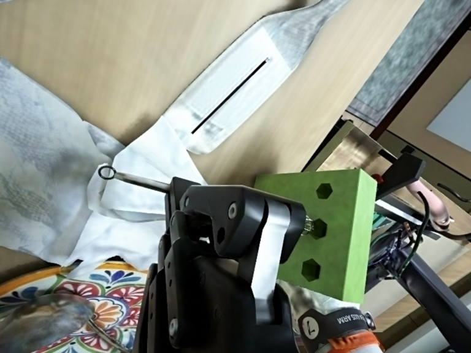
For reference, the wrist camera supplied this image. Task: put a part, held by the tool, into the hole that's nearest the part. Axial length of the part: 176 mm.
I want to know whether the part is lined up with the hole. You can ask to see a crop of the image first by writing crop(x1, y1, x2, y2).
crop(280, 180, 380, 280)
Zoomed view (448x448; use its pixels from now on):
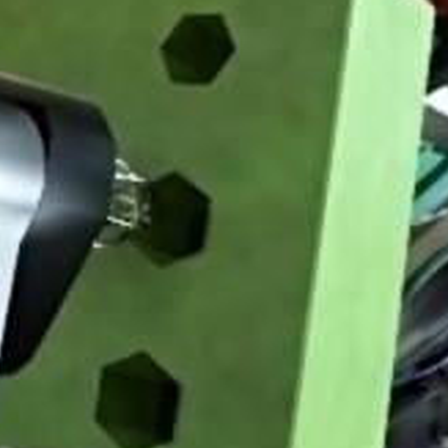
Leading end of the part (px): (145, 210)
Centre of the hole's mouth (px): (167, 219)
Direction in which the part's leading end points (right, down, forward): [0.86, 0.28, 0.43]
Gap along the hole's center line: 3 mm
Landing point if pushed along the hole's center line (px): (152, 213)
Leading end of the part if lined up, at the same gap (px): (160, 216)
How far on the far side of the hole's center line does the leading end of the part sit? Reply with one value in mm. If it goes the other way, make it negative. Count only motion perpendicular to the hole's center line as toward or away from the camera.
4
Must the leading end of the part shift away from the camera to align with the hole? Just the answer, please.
No
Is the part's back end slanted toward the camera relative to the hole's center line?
No
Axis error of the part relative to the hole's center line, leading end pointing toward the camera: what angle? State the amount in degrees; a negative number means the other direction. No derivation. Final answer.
10
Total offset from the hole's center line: 4 mm
